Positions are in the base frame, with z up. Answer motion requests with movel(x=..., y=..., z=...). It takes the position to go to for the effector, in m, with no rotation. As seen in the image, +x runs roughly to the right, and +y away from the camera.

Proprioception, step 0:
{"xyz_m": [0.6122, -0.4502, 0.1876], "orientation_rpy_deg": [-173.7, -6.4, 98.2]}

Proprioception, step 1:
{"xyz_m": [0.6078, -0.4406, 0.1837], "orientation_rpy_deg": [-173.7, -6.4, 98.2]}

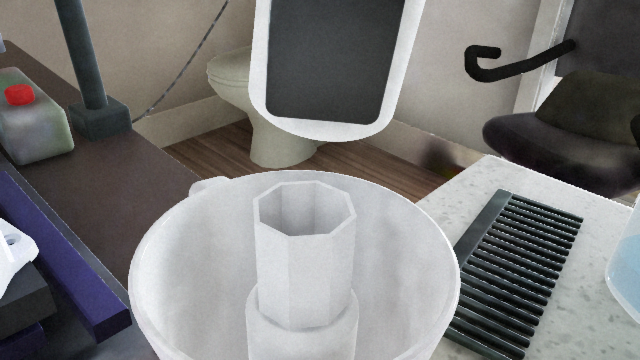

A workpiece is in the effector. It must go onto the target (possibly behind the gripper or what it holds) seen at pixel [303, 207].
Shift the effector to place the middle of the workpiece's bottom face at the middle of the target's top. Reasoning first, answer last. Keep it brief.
Now at [0.6078, -0.4406, 0.1837]
Move by [-0.0039, -0.0002, -0.0304]
x: 0.6078 - 0.0039 = 0.6039
y: -0.4406 - 0.0002 = -0.4408
z: 0.1837 - 0.0304 = 0.1533
Final answer: movel(x=0.6039, y=-0.4408, z=0.1533)
